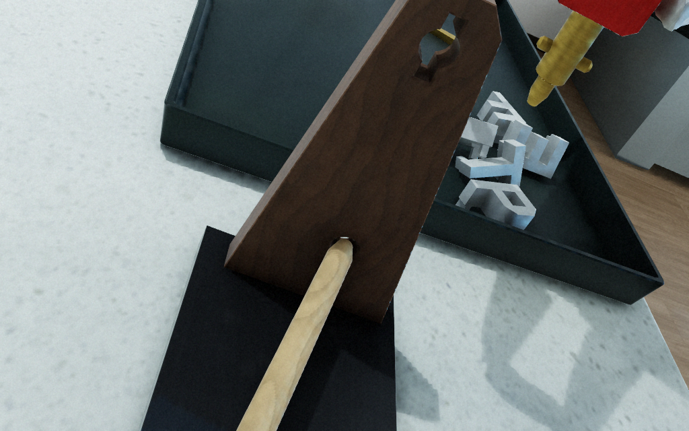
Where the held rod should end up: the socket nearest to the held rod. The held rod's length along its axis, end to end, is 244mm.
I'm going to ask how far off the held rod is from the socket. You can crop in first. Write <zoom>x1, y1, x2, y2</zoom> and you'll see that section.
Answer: <zoom>280, 190, 410, 320</zoom>
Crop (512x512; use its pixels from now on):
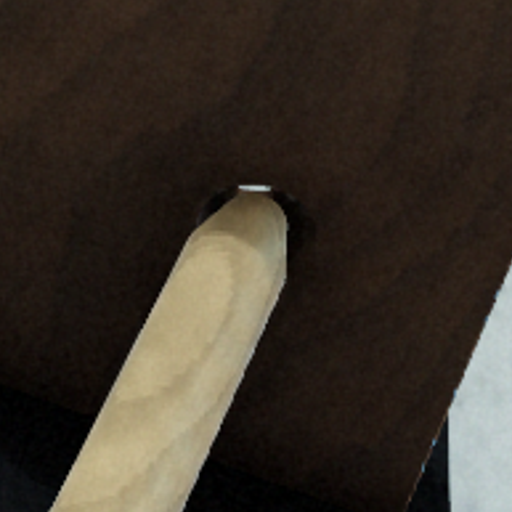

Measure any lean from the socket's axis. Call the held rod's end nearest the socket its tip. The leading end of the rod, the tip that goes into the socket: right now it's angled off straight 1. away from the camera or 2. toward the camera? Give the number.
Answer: 1

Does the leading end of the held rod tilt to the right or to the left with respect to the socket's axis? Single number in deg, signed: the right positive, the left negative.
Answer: 13

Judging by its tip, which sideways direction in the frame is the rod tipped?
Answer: Right

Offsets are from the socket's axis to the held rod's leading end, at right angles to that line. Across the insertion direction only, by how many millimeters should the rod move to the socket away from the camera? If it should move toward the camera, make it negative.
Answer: +3 mm

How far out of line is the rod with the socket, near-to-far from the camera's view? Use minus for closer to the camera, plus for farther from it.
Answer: -3 mm

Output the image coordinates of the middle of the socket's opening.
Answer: [252, 234]

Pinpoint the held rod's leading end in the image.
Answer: [255, 219]

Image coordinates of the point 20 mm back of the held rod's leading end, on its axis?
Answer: [181, 375]

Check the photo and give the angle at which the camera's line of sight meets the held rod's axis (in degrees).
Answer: 38°

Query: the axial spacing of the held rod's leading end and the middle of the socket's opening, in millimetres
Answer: 2 mm

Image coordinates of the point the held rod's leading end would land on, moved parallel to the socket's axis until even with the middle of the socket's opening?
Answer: [256, 203]

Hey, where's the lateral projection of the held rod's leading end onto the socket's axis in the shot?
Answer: [250, 250]

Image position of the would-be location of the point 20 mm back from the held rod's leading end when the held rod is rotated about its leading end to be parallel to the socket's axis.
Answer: [244, 395]

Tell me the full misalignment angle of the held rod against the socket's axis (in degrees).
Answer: 14°
